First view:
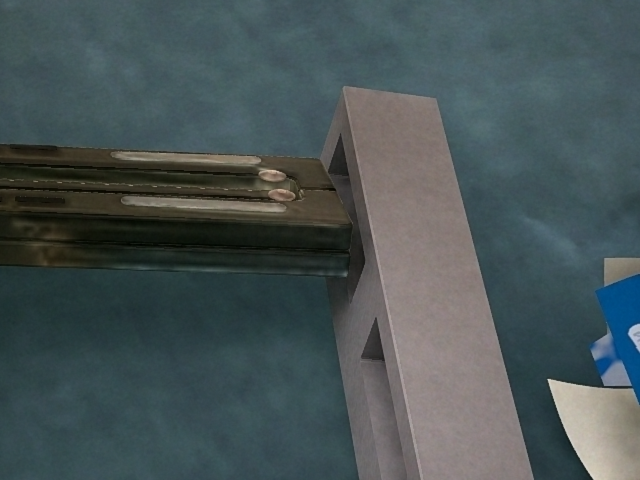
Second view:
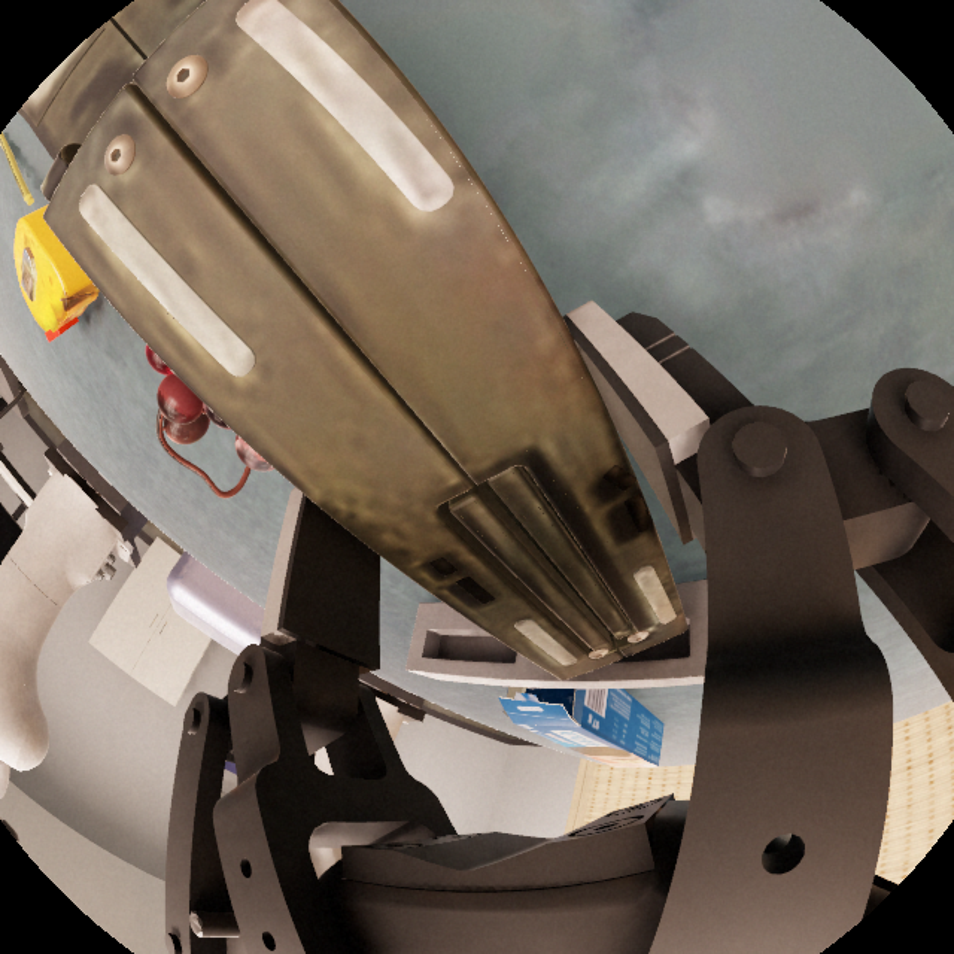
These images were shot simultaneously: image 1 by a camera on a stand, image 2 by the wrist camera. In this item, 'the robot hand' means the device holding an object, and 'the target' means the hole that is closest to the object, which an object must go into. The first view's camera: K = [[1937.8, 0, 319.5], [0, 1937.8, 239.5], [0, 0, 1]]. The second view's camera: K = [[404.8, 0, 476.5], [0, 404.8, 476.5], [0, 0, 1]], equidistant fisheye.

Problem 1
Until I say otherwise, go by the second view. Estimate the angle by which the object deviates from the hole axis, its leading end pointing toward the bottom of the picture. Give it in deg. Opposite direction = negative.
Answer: 5.3

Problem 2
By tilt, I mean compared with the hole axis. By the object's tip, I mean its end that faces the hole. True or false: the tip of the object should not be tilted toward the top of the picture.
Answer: False

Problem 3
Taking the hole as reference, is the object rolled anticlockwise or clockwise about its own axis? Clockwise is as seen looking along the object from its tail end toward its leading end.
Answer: anticlockwise

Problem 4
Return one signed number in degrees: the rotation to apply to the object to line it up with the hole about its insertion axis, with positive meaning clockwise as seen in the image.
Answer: 20.0
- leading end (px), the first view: [334, 215]
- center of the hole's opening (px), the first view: [345, 216]
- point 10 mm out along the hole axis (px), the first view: [311, 212]
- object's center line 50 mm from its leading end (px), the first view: [159, 208]
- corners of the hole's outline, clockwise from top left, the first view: [340, 131], [365, 261], [350, 305], [326, 174]
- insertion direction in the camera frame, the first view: [0.96, 0.11, 0.25]
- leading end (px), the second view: [619, 641]
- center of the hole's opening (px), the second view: [622, 643]
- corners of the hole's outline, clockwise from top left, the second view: [561, 628], [689, 617], [690, 657], [558, 664]
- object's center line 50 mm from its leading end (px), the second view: [580, 594]
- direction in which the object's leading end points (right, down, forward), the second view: [0.52, 0.62, 0.59]
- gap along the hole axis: 3.1 mm
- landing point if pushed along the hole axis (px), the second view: [621, 643]
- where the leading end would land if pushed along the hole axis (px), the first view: [345, 216]
